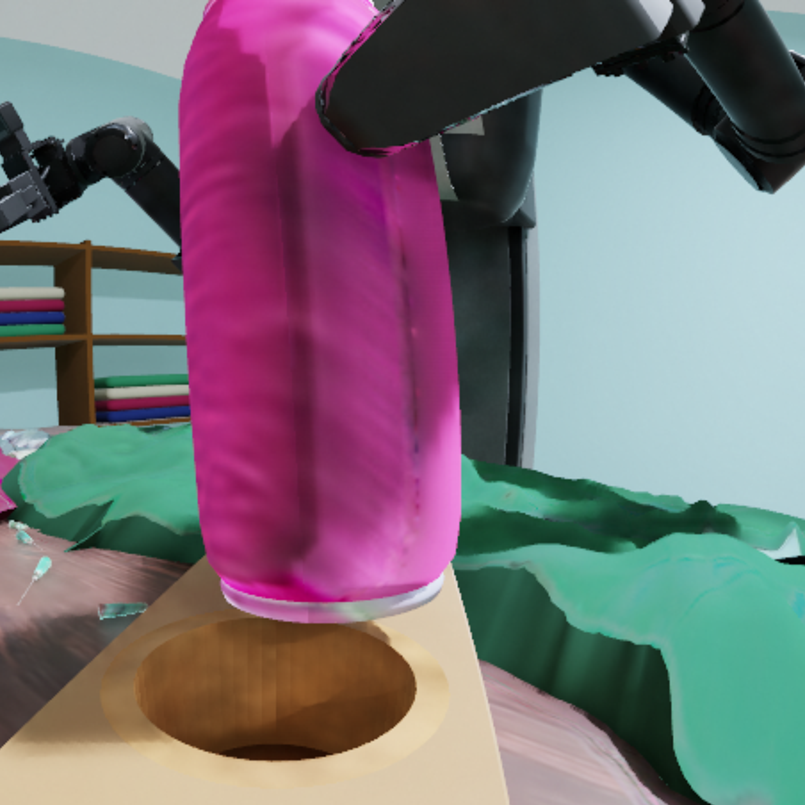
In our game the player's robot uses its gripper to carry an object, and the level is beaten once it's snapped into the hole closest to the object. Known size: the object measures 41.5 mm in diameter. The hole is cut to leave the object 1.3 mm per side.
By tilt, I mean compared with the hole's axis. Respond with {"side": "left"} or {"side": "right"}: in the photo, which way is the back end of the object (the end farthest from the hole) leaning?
{"side": "left"}
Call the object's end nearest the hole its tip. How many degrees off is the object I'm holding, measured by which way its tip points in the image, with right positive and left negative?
3°
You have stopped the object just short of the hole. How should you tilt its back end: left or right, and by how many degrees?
Right, 3°
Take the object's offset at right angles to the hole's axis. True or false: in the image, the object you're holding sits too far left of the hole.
False
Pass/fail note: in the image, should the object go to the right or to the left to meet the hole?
To the left
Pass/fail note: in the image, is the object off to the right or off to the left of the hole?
Off to the right
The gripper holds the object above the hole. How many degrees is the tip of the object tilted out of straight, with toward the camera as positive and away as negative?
+3°
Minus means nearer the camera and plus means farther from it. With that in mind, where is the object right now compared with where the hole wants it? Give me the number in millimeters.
+10.4 mm
